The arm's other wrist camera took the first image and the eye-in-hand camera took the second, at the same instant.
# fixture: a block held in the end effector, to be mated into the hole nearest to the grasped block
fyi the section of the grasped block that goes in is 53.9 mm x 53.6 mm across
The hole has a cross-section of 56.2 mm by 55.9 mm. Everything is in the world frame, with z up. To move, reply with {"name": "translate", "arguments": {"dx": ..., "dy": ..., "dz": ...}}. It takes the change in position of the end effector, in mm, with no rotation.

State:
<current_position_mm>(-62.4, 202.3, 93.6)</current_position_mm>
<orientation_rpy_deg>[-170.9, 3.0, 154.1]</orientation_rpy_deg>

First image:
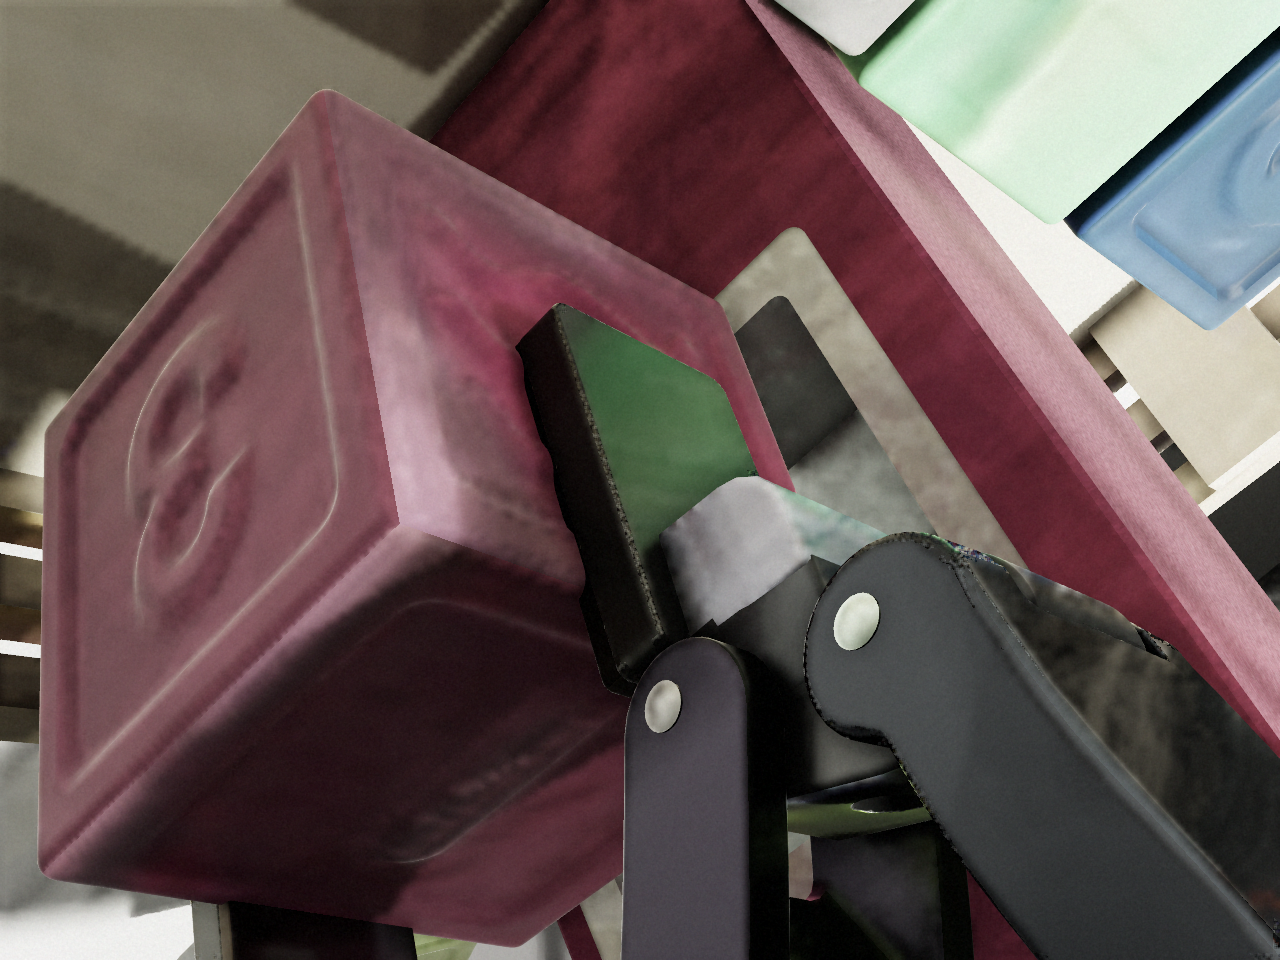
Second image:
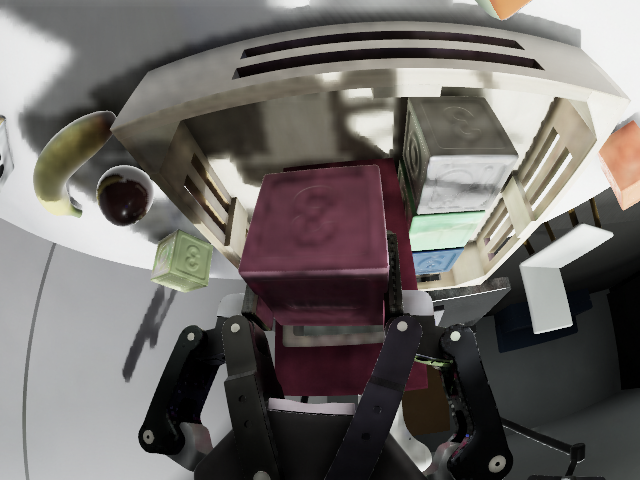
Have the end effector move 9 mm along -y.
{"name": "translate", "arguments": {"dx": 0.0, "dy": -9.0, "dz": 0.0}}
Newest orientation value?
[-170.9, 3.0, 154.1]
